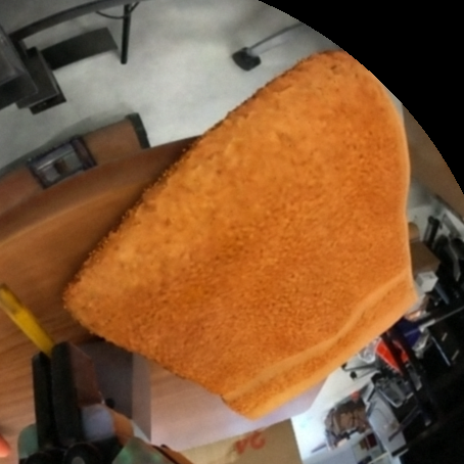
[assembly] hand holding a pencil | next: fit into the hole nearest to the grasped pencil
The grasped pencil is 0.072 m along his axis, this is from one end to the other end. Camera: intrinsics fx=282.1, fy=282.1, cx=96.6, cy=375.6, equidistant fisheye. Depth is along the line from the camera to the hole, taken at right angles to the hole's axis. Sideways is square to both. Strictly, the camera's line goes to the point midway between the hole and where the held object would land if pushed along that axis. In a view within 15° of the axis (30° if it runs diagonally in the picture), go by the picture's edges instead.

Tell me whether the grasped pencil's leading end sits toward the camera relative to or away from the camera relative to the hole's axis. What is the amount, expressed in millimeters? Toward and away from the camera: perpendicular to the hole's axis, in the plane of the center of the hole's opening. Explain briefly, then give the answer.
Leading end at (103, 404), hole at (108, 404)
Gap along the axis ≈ 7.4 mm
Pushed straight in, it lands at (109, 411)
Its miss has a component of 5.2 px toward the camera
Scale that way ≈ 1.72 px/mm
Offset = 5.2 / 1.72 = 3.0 mm
Answer: 3.0 mm toward
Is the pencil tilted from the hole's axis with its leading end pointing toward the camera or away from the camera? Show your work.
If it were straight, the pencil would be seen about 34° from end-on
It's seen about 44° from end-on
Its rear end leans 44 - 34 = 10° away from the camera, so its leading end points toward the camera
Answer: toward
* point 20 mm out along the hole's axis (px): (91, 385)
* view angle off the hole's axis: 33 deg
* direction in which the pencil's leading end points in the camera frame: [0.49, 0.57, 0.66]
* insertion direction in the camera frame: [0.40, 0.49, 0.77]
